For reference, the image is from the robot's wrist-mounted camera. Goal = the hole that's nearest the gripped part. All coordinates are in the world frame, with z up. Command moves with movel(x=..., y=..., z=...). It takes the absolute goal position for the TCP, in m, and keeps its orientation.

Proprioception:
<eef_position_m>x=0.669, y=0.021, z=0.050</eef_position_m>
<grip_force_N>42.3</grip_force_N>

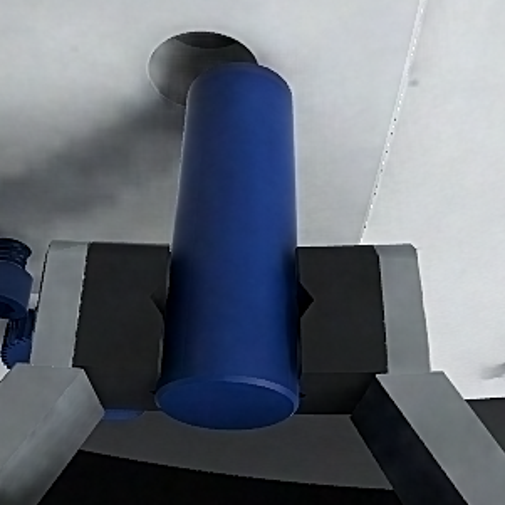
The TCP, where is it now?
x=0.669, y=0.021, z=0.050
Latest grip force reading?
42.3 N
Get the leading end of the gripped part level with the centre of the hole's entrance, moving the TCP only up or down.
movel(x=0.669, y=0.021, z=0.048)
